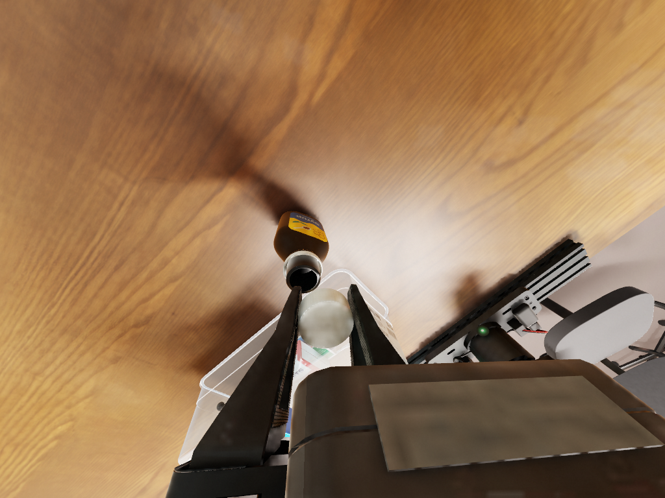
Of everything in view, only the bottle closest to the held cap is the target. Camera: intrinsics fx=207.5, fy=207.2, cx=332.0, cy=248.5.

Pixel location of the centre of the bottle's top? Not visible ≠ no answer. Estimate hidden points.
(303, 280)

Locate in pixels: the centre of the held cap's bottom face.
(324, 311)

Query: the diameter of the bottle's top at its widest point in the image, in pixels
35 px

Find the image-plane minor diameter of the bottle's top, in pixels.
29 px

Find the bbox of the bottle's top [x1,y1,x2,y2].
[285, 265, 320, 294]

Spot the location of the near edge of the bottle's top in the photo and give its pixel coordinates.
(301, 265)

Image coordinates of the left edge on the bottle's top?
(285, 282)

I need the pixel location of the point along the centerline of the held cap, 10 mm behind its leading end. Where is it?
(325, 321)

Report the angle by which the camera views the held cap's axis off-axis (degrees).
32 deg

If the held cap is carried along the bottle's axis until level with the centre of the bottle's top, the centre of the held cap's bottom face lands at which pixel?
(319, 281)

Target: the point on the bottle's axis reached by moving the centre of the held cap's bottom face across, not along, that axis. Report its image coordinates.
(304, 310)

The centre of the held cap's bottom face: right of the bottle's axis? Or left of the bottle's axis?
right

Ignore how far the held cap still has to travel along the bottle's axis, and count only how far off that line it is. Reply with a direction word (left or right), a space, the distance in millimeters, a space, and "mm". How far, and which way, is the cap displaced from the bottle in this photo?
right 11.1 mm

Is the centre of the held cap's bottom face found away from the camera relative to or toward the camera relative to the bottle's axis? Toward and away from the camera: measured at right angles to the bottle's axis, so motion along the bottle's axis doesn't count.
away

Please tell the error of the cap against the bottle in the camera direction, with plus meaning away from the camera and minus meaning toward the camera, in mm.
+3.0 mm

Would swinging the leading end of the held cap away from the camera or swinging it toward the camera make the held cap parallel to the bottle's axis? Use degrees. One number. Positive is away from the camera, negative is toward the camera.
-11

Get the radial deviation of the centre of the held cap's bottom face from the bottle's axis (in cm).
1.15 cm
